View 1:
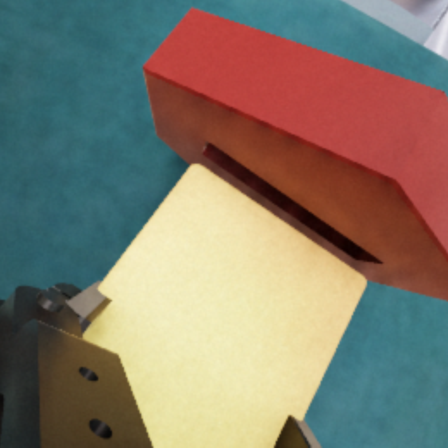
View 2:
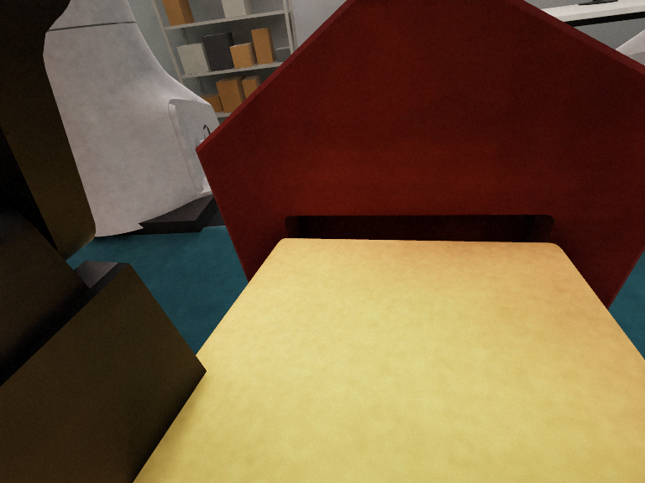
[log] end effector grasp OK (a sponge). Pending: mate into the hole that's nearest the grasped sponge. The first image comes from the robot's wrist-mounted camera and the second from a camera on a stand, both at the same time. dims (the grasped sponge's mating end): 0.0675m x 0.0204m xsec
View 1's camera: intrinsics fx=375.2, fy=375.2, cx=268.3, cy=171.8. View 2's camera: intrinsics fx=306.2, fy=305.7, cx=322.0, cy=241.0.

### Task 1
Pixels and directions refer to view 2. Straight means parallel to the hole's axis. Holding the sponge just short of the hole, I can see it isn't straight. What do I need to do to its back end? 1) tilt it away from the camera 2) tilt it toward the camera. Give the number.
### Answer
1

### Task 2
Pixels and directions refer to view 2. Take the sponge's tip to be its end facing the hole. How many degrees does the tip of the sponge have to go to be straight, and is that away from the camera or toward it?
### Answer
7°, toward the camera

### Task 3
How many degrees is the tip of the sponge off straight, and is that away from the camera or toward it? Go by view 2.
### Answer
7°, away from the camera

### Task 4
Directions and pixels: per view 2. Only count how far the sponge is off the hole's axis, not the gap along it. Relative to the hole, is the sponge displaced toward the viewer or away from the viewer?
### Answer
Away from the viewer

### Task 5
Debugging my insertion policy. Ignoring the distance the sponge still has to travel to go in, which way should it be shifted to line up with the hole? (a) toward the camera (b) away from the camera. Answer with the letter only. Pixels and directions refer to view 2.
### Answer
a

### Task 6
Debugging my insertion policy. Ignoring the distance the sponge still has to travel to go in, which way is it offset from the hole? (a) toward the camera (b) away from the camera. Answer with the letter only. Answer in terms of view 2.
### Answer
b
